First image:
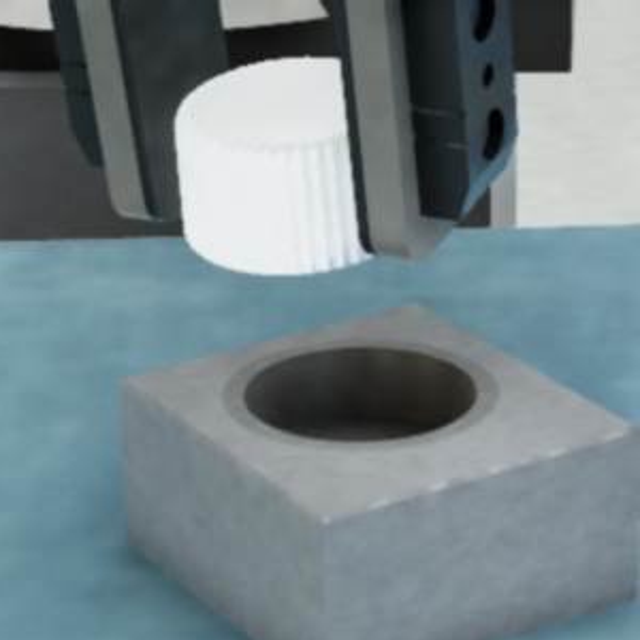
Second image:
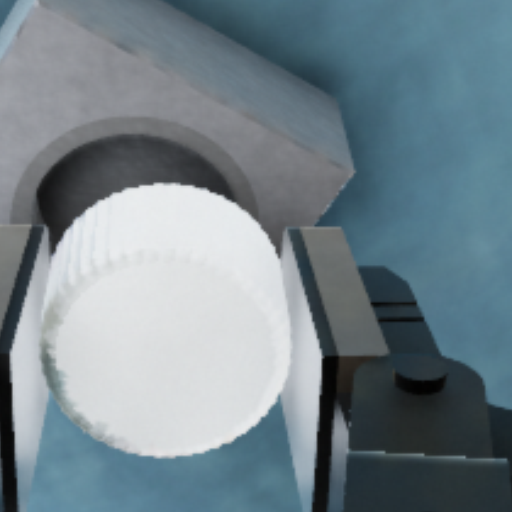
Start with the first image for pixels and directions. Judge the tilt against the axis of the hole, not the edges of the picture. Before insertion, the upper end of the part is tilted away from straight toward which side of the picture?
Left

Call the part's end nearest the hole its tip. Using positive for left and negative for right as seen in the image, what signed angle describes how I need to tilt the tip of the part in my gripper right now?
3.5°

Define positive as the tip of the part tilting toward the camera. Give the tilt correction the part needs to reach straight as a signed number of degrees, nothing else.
5.8

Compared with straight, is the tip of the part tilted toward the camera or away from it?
The tip is tilted 5.8° away from the camera.

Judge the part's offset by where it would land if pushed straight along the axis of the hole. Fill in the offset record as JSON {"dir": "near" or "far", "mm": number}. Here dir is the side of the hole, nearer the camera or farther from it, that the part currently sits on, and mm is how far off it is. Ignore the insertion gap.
{"dir": "near", "mm": 3.4}

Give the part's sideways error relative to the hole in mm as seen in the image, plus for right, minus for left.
-7.1 mm
